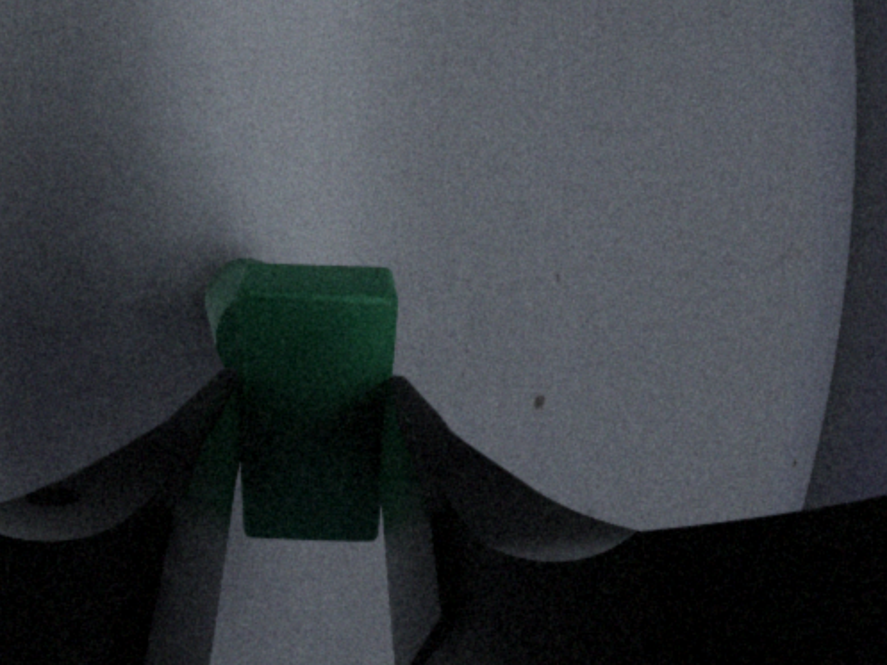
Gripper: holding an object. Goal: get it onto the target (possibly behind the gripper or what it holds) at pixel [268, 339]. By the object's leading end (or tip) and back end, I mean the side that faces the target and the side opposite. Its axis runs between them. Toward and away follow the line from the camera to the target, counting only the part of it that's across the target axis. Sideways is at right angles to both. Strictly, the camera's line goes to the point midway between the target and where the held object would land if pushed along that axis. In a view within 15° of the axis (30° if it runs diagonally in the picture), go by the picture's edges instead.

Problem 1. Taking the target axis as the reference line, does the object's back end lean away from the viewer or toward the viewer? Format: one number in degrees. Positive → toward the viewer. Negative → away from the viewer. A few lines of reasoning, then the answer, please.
Leading end at (315, 391)
10 mm back along its center line: (313, 416)
If it were straight, that would be at (325, 407)
The difference has a component of 3.0 px away from the viewer
At about 4.39 px/mm, that's 3.0 / 4.39 = 0.7 mm
Its back end leans asin(0.7 / 10) = 4° that way, so its leading end points toward the viewer
So: -4

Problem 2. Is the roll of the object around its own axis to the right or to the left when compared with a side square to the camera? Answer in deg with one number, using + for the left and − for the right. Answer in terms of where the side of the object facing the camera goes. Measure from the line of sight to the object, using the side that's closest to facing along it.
1
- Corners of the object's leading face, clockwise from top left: (244, 260), (392, 264), (374, 499), (250, 495)
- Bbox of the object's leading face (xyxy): [244, 260, 392, 499]
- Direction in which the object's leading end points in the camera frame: [0.01, -0.33, 0.94]
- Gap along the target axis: 52.4 mm
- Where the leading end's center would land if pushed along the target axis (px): (277, 333)
